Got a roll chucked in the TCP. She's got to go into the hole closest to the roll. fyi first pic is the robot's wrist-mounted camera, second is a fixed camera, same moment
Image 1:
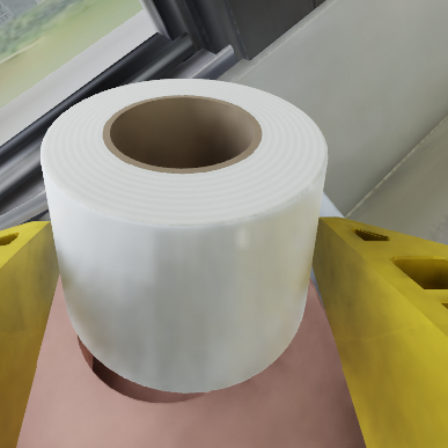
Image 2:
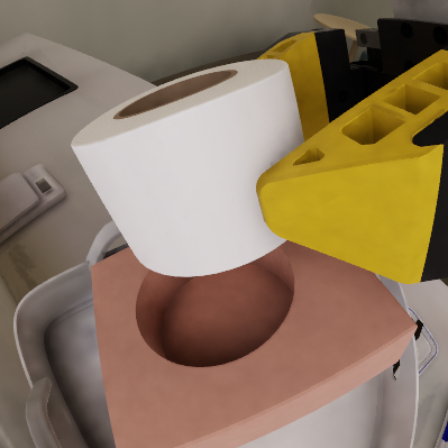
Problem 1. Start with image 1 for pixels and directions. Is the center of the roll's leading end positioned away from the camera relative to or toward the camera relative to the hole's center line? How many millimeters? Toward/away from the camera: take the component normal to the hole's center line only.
15 mm toward

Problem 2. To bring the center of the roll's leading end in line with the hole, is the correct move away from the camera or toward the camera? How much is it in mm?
15 mm away

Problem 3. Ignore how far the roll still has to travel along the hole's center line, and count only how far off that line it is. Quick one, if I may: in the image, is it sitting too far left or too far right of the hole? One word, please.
right

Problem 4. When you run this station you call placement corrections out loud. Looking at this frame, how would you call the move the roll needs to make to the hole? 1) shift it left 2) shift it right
1
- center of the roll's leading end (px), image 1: (183, 261)
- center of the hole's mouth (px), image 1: (170, 291)
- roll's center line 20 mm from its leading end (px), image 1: (182, 202)
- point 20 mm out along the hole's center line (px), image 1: (161, 246)
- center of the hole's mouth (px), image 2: (210, 288)
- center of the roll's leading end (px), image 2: (218, 208)
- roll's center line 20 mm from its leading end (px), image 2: (199, 156)
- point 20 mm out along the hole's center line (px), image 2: (193, 254)
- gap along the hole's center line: 28 mm
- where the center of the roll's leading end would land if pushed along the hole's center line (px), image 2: (237, 260)
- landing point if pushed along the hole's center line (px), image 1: (195, 330)
